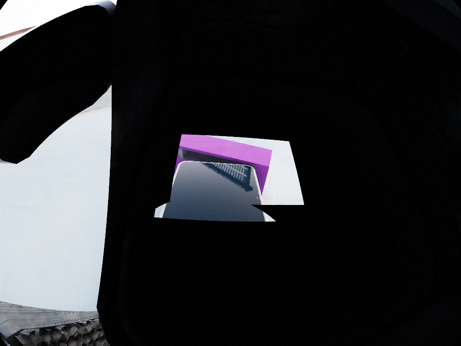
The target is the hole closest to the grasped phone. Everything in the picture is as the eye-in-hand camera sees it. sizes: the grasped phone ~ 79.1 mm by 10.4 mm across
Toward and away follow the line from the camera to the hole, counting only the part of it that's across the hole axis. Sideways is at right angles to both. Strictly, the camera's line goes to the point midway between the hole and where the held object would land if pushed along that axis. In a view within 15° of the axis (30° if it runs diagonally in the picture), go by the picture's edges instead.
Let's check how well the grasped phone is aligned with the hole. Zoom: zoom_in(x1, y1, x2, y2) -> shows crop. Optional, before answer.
zoom_in(140, 90, 290, 240)
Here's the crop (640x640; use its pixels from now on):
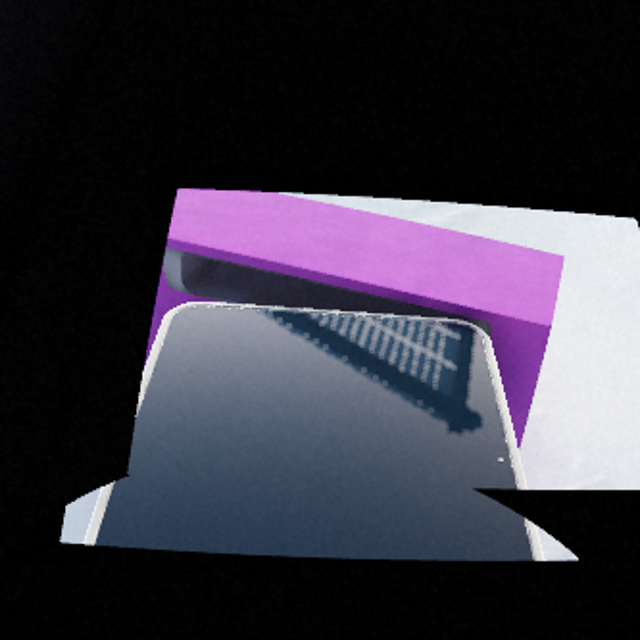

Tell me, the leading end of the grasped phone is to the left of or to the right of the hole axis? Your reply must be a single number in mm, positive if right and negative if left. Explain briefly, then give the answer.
Leading end at [327, 325], hole at [318, 303]
Gap along the axis ≈ 9.9 mm
Pushed straight in, it lands at [339, 307]
Its miss has a component of 19.8 px right
Scale that way ≈ 3.87 px/mm
Offset = 19.8 / 3.87 = 5.1 mm
Final answer: 5.1

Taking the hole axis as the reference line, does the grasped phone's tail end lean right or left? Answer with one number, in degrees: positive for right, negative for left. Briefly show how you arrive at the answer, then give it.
Leading end at [327, 325]
50 mm back along its center line: [320, 455]
If it were straight, that would be at [247, 440]
The difference has a component of 67.3 px right
At about 5.03 px/mm, that's 67.3 / 5.03 = 13.4 mm
Its tail end leans asin(13.4 / 50) = 16° that way, so its leading end points left
Final answer: 16

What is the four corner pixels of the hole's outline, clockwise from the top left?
[181, 253], [471, 320], [464, 358], [181, 289]

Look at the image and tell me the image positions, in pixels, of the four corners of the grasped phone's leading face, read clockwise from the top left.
[185, 298], [471, 318], [465, 351], [186, 332]

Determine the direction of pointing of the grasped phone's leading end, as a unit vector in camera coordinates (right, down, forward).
[-0.03, -0.54, 0.84]

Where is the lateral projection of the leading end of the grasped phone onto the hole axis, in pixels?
[304, 321]
